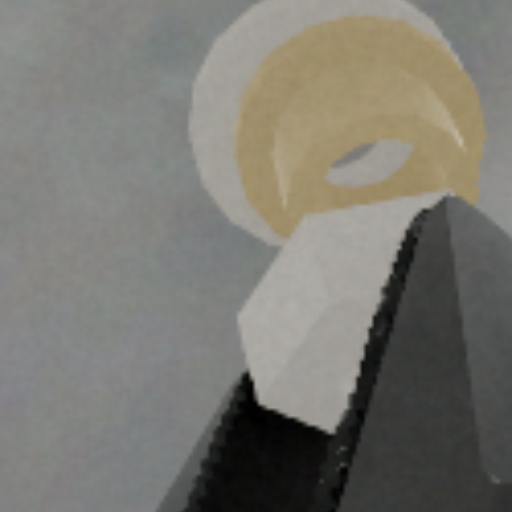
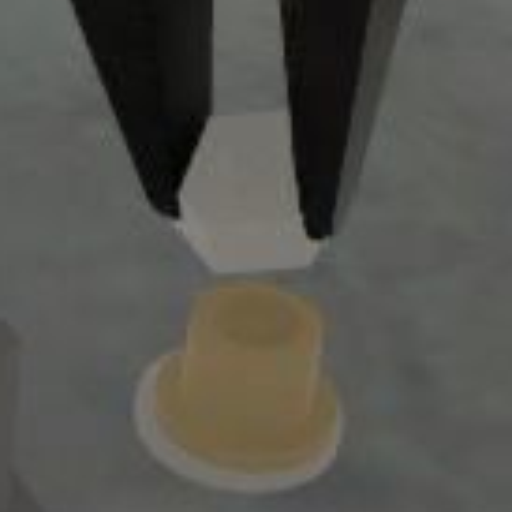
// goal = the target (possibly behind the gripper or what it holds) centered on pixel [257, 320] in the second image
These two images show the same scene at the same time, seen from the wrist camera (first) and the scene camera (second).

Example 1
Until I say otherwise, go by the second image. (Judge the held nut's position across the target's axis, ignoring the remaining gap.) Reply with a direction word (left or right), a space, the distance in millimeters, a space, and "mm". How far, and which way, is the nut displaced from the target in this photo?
left 0.9 mm
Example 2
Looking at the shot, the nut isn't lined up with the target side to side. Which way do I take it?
Right
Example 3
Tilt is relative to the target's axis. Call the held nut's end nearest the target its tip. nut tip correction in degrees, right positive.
-13
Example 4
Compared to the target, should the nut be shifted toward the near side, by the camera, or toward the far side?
Toward the near side, 1.4 mm.
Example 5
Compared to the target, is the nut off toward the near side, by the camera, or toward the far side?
Toward the far side, 1.4 mm.
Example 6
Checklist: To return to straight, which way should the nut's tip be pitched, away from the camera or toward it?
The tip should be pitched 14° toward the camera.
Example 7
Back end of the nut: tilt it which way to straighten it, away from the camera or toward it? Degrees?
Away from the camera, 14°
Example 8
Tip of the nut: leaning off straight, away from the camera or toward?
Away
